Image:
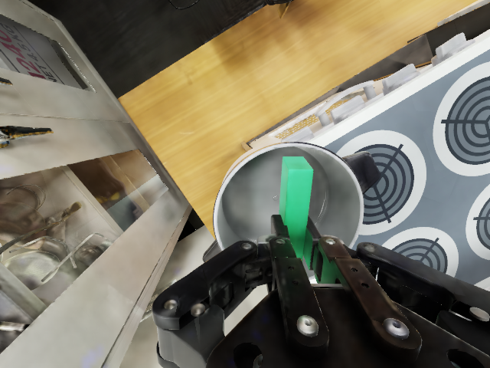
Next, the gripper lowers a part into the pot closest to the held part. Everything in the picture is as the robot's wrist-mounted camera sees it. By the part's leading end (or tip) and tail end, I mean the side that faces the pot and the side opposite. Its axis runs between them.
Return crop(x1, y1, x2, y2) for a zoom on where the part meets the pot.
crop(150, 30, 450, 330)
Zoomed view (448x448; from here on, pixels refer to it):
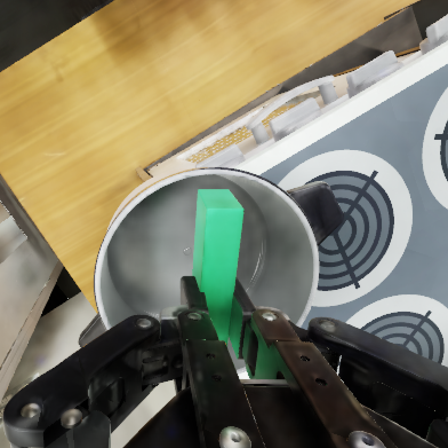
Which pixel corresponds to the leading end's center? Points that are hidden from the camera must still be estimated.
(206,274)
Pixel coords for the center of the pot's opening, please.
(209,283)
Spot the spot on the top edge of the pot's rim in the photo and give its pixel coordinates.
(215,172)
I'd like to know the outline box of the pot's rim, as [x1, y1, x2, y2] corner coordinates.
[99, 174, 314, 378]
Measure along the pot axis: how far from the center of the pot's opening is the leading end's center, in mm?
9 mm
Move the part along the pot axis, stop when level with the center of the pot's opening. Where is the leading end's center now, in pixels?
(202,268)
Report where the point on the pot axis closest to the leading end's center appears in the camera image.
(214,290)
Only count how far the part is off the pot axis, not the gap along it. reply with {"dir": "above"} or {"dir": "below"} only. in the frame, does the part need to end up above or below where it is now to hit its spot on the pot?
{"dir": "below"}
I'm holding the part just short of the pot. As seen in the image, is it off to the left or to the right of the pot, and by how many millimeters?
To the left, 5 mm
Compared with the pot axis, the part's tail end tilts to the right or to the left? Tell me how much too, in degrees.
left, 5.2°
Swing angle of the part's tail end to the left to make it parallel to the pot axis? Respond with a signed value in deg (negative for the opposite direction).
-5.2
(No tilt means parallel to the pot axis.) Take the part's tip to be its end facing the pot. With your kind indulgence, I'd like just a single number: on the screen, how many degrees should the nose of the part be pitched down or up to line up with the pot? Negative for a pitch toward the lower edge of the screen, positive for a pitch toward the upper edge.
-8.1°
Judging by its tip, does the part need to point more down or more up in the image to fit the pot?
down
